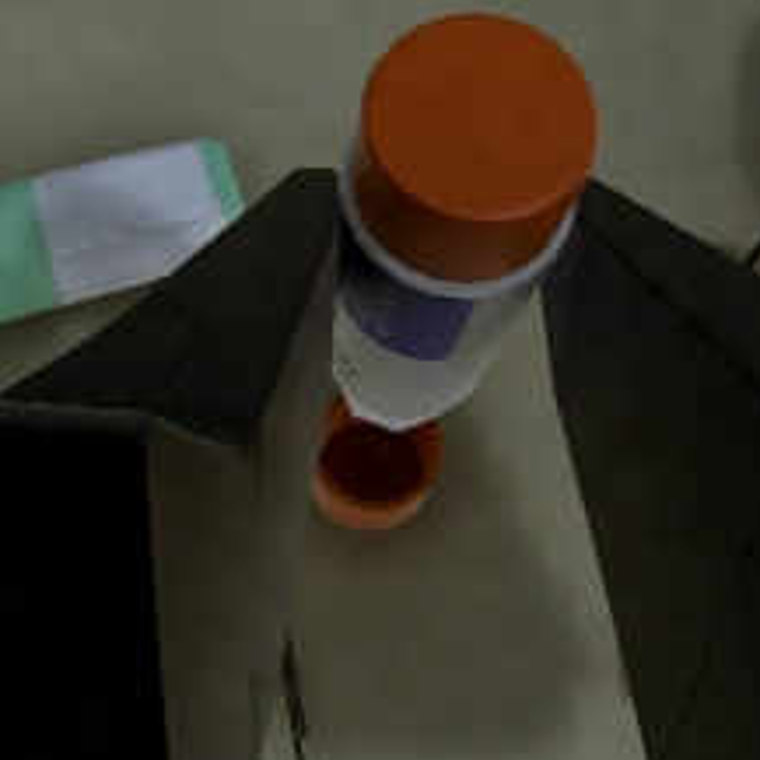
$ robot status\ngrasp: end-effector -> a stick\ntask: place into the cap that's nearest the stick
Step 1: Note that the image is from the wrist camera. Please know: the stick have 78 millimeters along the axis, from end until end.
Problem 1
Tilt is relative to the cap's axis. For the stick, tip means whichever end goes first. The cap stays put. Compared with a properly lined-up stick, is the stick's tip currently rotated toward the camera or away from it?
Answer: The tip is rotated 4° away from the camera.
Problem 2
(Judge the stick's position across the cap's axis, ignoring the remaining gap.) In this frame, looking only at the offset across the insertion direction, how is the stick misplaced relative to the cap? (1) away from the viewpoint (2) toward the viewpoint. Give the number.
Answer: 1
